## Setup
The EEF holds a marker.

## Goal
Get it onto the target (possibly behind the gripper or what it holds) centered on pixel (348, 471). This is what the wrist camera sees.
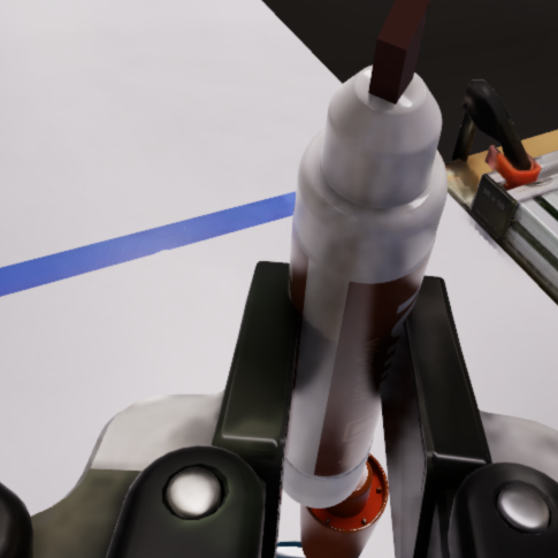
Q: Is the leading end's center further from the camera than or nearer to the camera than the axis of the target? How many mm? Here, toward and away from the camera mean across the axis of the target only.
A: Nearer, 4 mm
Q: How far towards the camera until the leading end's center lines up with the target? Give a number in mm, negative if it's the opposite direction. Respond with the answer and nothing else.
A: -4
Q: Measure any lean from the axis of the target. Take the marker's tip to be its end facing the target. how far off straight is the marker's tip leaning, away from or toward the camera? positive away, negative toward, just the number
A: +12°
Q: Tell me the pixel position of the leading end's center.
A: (319, 458)
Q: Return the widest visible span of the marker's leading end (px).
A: 96 px
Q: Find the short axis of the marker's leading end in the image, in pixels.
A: 90 px
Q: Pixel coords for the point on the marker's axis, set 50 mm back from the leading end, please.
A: (342, 340)
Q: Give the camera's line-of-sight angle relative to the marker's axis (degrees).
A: 19 degrees
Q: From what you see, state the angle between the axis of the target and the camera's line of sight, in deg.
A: 31 degrees
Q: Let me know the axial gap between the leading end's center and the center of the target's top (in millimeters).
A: 7 mm
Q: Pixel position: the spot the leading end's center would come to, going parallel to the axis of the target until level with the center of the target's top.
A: (315, 479)
